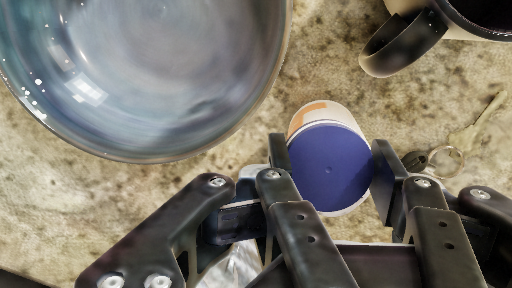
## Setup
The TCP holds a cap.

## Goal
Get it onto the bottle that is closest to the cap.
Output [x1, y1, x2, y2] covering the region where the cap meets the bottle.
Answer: [190, 70, 400, 280]
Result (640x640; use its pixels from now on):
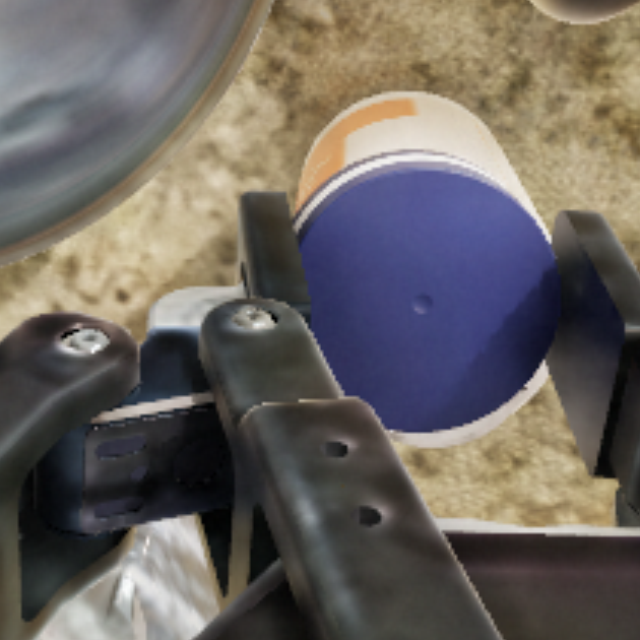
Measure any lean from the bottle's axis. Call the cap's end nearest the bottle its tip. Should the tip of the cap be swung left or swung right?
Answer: It should be swung right.
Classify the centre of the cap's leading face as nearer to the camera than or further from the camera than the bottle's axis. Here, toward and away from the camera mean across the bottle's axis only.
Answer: Nearer
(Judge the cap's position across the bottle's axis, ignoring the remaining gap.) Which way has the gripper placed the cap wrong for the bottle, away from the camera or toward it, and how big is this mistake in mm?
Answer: Toward the camera, 15.2 mm.
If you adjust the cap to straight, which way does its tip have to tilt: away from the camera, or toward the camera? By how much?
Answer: Toward the camera, 4 degrees
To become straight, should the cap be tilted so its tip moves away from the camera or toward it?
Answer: It should be tilted so its tip moves toward the camera.
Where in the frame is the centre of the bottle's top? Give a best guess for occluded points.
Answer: (431, 357)
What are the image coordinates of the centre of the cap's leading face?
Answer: (408, 280)
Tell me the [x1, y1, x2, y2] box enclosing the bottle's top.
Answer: [330, 262, 534, 448]
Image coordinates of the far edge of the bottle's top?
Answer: (445, 448)
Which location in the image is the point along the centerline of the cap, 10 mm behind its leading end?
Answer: (418, 297)
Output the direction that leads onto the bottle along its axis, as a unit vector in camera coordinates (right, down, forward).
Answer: [0.12, -0.28, 0.95]
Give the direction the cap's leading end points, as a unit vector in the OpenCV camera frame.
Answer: [0.02, -0.21, 0.98]
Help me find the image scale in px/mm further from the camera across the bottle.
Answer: 5.8
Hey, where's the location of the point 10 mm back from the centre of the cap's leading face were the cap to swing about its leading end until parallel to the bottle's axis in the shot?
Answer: (411, 302)
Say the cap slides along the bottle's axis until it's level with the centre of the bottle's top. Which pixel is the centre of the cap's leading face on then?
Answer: (406, 269)
